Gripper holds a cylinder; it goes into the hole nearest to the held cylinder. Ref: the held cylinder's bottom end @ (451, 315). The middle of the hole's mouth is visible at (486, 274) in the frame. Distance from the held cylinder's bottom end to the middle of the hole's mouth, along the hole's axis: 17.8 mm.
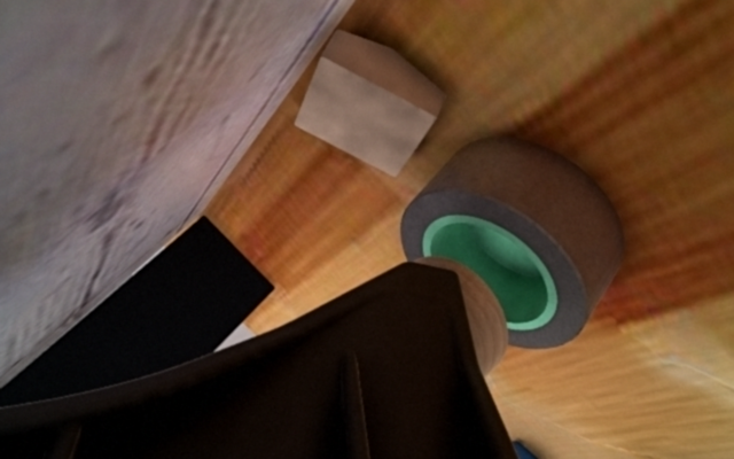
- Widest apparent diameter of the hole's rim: 134 px
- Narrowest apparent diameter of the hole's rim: 77 px
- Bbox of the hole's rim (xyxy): [430, 222, 547, 323]
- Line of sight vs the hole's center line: 54 deg
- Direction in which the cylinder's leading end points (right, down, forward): [0.65, -0.38, 0.66]
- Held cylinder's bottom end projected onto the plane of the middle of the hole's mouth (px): (488, 266)

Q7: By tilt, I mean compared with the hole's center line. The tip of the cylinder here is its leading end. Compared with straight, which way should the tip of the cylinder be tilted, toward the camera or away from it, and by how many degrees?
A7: Toward the camera, 13°

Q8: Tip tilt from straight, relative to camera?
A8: 13° away from the camera.

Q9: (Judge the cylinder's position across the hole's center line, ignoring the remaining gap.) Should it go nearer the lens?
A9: No

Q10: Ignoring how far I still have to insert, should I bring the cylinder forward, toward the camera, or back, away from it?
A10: I should bring it back.
